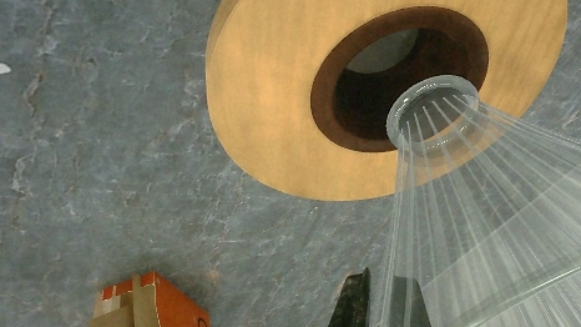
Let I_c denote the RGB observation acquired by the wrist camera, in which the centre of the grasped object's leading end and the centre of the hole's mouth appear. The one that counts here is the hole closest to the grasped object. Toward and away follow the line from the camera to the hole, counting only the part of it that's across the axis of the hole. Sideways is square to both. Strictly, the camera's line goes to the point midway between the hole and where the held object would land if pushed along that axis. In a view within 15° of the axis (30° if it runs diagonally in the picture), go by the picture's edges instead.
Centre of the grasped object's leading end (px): [432, 113]
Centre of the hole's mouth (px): [403, 89]
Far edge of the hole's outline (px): [425, 127]
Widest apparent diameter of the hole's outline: 142 px
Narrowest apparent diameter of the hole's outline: 98 px
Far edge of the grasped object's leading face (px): [446, 140]
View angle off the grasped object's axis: 48.2°
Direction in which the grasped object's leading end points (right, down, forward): [-0.30, -0.62, 0.72]
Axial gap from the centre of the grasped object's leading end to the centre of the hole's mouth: 5.0 mm
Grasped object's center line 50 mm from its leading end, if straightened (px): [505, 243]
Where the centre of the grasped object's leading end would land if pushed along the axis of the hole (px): [426, 104]
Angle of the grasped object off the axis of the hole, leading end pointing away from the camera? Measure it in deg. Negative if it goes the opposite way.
3.4
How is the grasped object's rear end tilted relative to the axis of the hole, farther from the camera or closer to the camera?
Closer
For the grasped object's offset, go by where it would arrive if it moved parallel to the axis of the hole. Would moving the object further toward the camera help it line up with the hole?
Yes
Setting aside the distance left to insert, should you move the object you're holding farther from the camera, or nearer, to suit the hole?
Nearer
